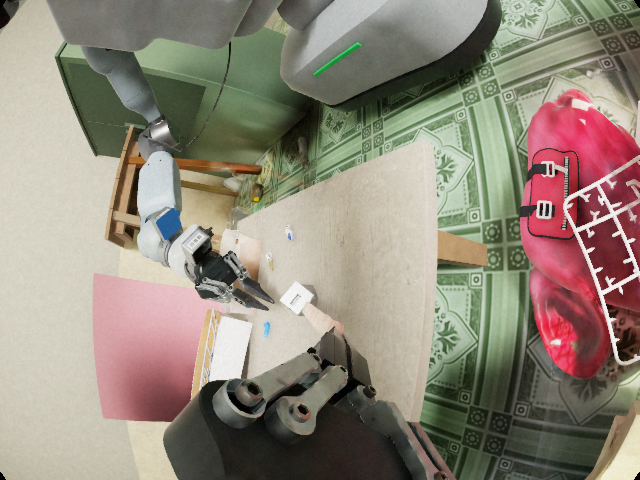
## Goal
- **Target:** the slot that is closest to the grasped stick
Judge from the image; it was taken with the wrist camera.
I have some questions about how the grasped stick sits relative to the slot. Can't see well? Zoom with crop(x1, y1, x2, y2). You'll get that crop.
crop(250, 250, 350, 350)
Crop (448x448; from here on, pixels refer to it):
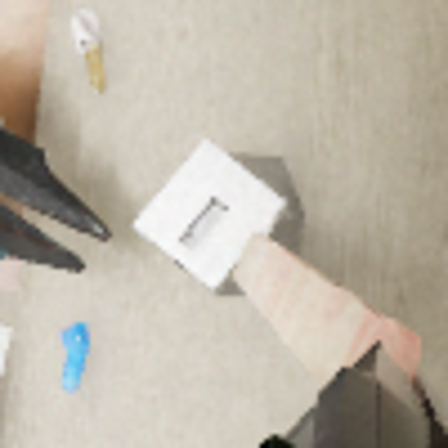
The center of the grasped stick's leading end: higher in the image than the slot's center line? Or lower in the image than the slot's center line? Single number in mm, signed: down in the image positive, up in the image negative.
8.6
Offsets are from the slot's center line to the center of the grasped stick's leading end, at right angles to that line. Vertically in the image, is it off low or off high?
Low
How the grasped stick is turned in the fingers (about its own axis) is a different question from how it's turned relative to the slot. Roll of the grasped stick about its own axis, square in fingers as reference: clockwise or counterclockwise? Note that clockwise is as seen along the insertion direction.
counterclockwise
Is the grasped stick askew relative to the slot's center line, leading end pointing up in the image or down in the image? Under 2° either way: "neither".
up
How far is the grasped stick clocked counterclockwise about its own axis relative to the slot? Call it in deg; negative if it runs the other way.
16
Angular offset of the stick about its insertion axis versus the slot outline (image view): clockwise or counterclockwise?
counterclockwise
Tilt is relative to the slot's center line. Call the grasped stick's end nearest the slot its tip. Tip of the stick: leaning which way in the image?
Left
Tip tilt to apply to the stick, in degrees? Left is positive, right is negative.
-6°
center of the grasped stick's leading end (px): [247, 254]
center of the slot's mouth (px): [203, 224]
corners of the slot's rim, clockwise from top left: [213, 195], [229, 208], [192, 252], [176, 239]
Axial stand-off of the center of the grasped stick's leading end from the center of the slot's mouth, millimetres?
Can't tell exactly when looking along the axis: roughly 0 to 14 mm. A side view would settle it.
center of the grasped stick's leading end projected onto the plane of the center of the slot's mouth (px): [247, 255]
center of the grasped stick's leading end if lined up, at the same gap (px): [202, 222]
